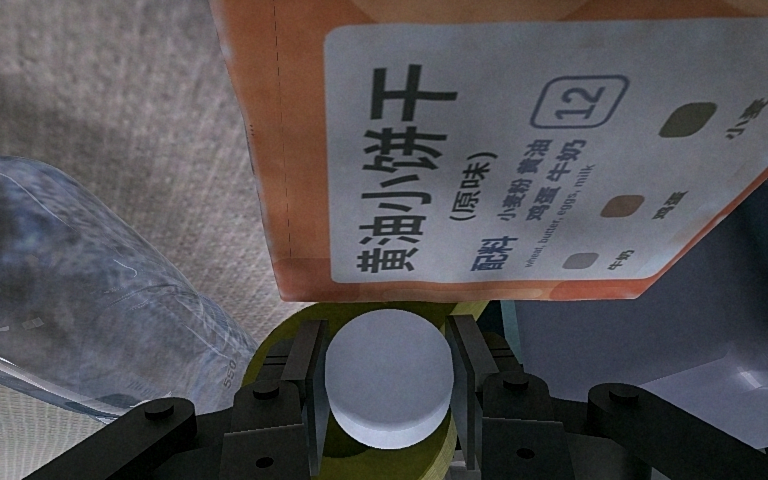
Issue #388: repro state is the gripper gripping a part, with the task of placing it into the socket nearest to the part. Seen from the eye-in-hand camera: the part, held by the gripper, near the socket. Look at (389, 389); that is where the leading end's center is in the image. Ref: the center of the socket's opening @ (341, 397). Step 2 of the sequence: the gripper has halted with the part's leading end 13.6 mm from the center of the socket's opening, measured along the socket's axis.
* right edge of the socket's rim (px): (399, 395)
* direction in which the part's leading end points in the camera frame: [0.02, 0.61, 0.79]
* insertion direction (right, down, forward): [0.15, 0.48, 0.86]
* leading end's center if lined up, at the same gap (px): (330, 384)
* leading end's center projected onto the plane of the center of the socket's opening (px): (396, 402)
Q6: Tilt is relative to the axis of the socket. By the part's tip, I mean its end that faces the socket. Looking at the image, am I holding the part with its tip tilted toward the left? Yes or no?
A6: Yes
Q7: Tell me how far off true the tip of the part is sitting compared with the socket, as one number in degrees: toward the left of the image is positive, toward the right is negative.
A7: 7.5°
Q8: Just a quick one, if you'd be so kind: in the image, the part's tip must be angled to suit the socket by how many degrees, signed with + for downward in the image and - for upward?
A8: -8.3°
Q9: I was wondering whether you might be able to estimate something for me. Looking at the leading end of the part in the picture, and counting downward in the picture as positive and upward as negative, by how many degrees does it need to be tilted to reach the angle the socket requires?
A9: -8.3°
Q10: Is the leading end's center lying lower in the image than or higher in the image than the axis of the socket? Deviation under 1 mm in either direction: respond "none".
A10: lower
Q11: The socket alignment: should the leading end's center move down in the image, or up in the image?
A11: up
